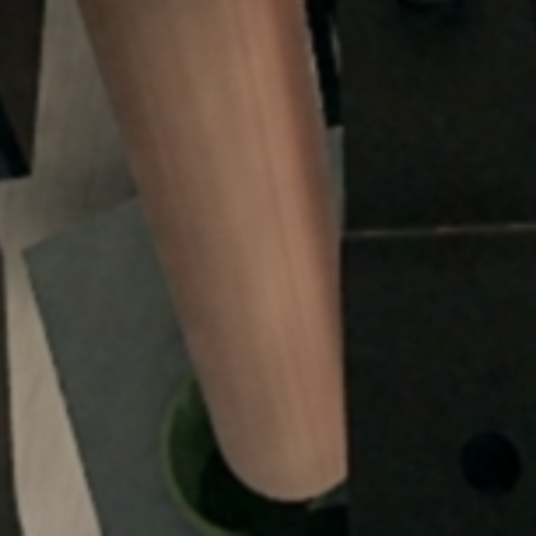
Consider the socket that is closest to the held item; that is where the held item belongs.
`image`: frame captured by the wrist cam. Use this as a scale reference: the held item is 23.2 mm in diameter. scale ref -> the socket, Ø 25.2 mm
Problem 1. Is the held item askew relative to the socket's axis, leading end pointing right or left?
Left
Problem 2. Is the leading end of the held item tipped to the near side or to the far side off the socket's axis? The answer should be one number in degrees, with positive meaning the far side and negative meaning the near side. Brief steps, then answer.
Leading end at [293, 418]
50 mm back along its center line: [247, 230]
If it were straight, that would be at [240, 256]
The difference has a component of 22.0 px to the far side
At about 7.55 px/mm, that's 22.0 / 7.55 = 2.9 mm
Its tail end leans asin(2.9 / 50) = 3° that way, so its leading end points to the near side
Answer: -3
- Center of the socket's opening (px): [250, 437]
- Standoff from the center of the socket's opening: 3.7 mm
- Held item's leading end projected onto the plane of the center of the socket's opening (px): [296, 427]
